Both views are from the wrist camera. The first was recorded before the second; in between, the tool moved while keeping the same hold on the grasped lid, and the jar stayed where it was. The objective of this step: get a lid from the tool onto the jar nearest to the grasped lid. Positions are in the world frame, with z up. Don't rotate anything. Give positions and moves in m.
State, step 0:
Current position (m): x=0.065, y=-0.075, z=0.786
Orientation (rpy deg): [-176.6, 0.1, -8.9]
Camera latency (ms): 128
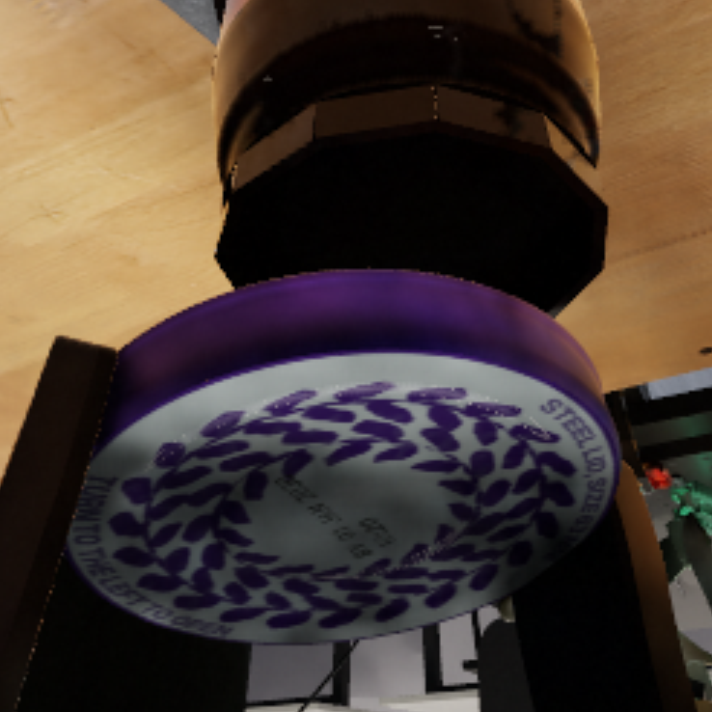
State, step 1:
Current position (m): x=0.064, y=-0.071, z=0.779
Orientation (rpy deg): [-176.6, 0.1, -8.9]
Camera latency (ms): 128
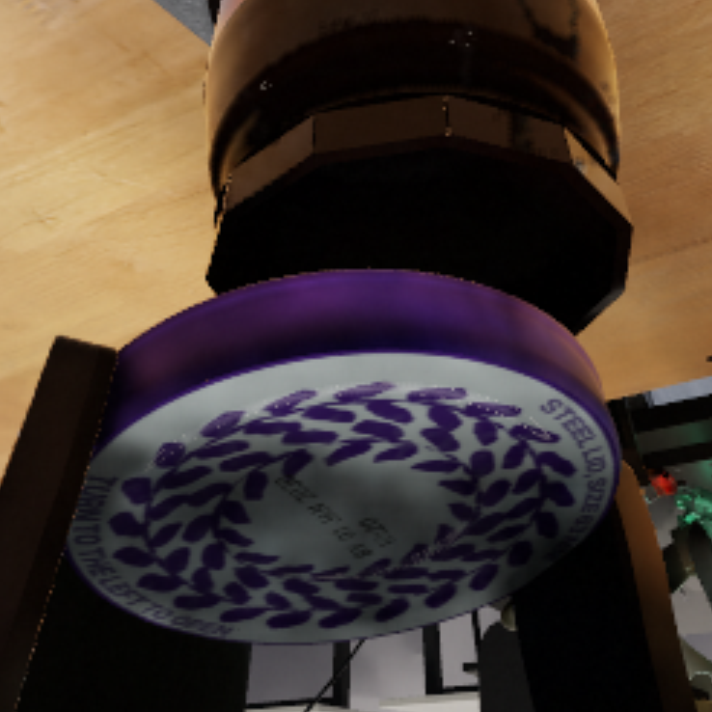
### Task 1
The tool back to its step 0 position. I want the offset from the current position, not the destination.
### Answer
x=0.001, y=-0.004, z=0.007

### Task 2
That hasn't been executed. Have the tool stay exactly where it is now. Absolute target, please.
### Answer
x=0.064, y=-0.071, z=0.779
